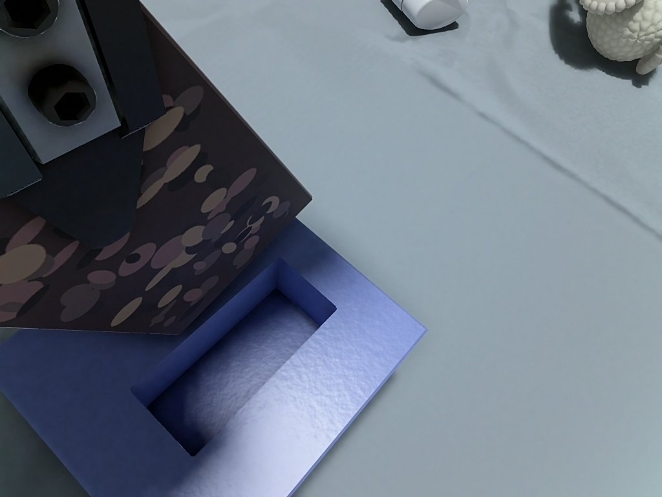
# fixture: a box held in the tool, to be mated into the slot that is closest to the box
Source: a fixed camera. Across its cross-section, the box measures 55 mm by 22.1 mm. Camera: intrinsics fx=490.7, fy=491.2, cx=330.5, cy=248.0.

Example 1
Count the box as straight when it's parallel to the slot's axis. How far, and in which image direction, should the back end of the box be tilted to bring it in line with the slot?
23.2° to the right
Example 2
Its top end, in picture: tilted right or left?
left
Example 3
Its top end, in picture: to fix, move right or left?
right
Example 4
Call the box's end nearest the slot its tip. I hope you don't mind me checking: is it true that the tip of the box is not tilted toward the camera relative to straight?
Yes
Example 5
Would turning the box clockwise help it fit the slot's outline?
No.
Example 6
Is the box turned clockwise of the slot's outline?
Yes.
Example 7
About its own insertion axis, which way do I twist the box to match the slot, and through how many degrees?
Counterclockwise, through 5.4 degrees.
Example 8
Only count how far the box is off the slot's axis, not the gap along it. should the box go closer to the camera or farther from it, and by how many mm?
closer to the camera, 27.1 mm
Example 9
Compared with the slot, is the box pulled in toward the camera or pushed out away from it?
Pushed out
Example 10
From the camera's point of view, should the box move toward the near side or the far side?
Toward the near side.
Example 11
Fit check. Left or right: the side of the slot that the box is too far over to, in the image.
Left
